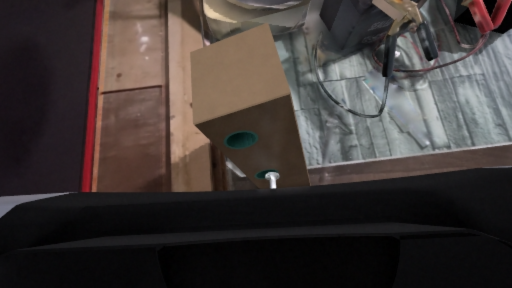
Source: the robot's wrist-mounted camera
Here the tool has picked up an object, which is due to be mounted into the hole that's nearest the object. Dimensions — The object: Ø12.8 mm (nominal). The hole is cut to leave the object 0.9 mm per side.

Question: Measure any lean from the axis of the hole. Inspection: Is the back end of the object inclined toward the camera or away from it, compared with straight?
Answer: The back end is inclined 7.8° toward the camera.
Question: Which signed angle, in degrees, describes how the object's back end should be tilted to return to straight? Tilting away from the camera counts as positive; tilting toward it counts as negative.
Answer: +7.8°
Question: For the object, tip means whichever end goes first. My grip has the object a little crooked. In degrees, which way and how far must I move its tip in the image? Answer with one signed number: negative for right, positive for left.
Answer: 7.5°
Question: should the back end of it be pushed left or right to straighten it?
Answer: right
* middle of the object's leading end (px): [272, 175]
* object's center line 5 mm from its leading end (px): [272, 181]
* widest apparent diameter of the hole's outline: 20 px
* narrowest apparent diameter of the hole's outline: 7 px
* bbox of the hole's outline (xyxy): [256, 169, 276, 178]
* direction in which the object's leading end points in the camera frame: [-0.02, -0.81, 0.58]
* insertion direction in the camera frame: [-0.17, -0.86, 0.48]
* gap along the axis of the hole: 1.9 mm
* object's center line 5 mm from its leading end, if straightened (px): [273, 182]
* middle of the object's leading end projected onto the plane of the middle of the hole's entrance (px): [271, 172]
